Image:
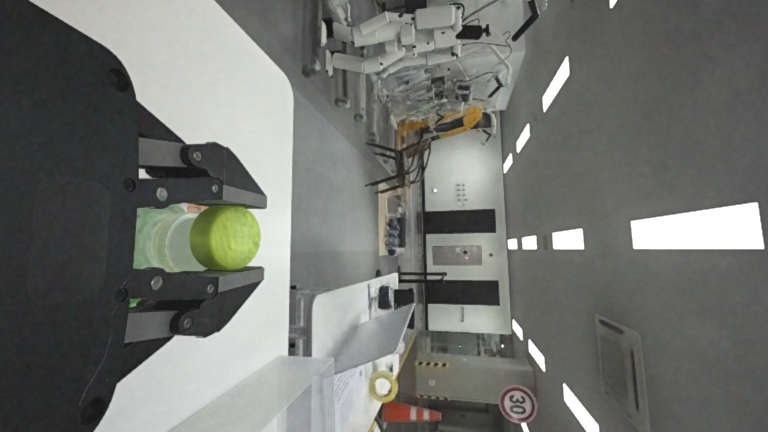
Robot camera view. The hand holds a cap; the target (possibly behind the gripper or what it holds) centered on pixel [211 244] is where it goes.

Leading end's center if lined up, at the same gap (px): (216, 244)
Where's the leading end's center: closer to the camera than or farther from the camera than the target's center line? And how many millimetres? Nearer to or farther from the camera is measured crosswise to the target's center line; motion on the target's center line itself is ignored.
Farther, 2.1 mm
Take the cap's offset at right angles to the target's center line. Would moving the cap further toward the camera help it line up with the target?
Yes
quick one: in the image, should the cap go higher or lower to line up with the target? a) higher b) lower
b
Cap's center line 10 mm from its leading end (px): (235, 237)
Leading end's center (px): (220, 237)
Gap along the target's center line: 2.8 mm
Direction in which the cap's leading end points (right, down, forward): [-0.92, 0.03, 0.38]
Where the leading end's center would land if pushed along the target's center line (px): (215, 237)
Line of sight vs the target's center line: 48 degrees
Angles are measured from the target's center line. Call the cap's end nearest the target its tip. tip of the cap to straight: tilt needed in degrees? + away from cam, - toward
-10°
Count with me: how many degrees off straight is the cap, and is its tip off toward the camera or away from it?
10 degrees, away from the camera.
